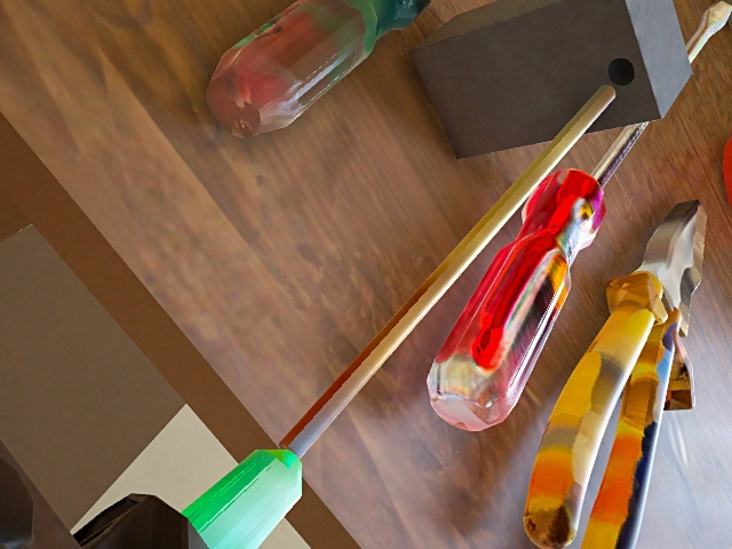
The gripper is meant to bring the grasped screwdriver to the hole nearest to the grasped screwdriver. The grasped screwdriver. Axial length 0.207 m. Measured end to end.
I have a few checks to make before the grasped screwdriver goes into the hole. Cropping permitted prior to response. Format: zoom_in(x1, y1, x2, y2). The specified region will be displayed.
zoom_in(570, 50, 690, 170)
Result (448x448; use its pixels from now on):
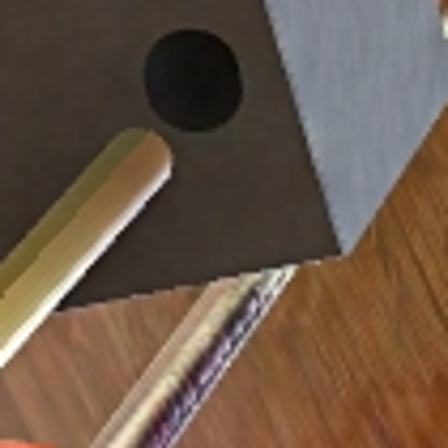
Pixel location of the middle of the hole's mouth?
[192, 81]
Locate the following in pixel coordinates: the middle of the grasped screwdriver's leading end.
[143, 155]
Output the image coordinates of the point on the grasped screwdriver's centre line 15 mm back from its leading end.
[44, 253]
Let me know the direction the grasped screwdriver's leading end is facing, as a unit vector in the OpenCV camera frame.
[0.61, -0.57, 0.55]
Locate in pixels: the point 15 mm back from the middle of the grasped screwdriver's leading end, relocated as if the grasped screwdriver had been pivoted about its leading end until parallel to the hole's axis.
[68, 251]
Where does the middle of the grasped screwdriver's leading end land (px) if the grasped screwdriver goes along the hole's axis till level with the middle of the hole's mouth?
[195, 89]
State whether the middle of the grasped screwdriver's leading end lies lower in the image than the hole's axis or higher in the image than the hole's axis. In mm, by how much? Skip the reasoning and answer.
Lower, 0.6 mm
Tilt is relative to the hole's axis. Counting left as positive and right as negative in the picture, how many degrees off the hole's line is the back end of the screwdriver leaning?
6°
